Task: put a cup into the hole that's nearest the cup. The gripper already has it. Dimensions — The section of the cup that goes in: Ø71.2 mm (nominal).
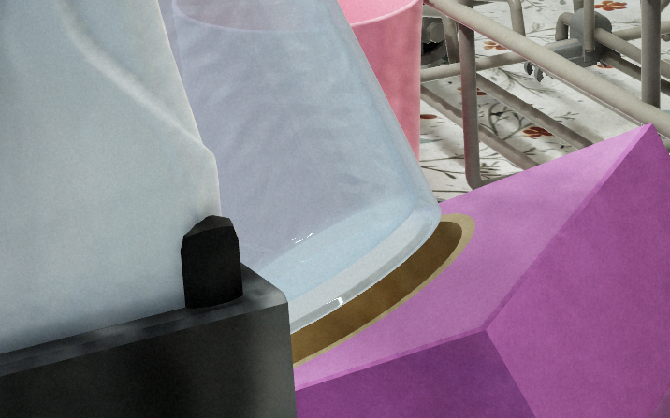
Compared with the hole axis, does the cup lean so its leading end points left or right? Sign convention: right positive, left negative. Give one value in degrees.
1
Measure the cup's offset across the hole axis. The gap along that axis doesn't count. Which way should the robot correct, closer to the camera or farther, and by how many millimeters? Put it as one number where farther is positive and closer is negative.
+3.4 mm
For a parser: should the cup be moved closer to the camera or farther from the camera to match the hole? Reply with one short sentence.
It should be moved farther from the camera.
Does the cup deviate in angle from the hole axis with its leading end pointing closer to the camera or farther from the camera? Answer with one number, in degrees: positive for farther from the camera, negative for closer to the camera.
-1
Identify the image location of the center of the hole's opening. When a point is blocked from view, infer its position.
(329, 301)
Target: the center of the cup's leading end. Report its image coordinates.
(324, 283)
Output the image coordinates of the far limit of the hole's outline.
(313, 273)
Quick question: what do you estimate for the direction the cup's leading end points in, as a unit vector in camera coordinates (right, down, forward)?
[0.51, 0.84, 0.18]
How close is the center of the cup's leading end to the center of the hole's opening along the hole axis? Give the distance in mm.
5.4 mm
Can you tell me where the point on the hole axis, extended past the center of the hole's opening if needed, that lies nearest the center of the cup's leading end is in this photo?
(318, 282)
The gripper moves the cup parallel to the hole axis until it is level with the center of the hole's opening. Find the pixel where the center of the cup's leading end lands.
(335, 302)
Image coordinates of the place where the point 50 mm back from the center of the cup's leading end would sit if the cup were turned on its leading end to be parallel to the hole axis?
(219, 105)
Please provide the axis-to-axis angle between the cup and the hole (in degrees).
1°
